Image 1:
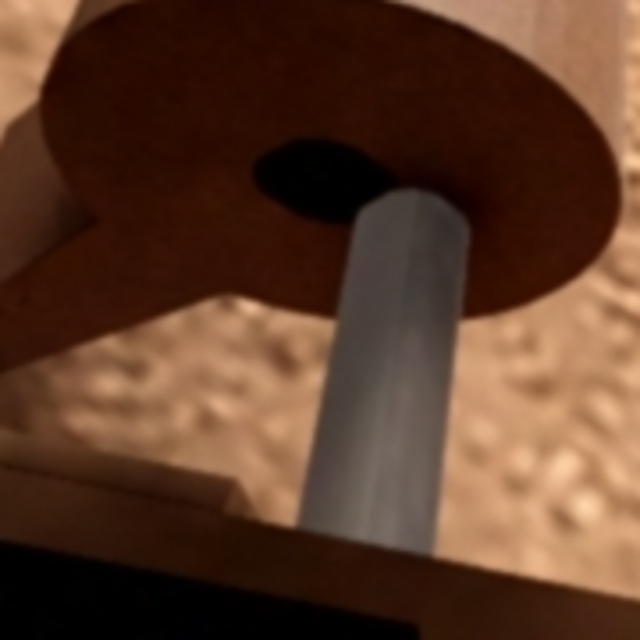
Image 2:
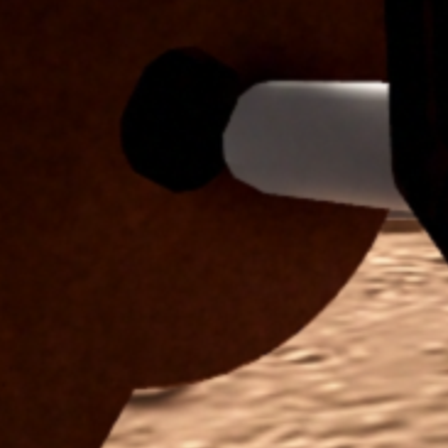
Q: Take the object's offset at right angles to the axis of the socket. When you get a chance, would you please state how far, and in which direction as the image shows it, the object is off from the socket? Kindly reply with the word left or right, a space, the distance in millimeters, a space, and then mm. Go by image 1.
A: right 10 mm
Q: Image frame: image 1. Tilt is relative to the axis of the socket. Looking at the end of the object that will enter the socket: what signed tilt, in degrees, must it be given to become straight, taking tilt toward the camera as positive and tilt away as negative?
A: 8°
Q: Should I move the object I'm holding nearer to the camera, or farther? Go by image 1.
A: I should move it nearer.
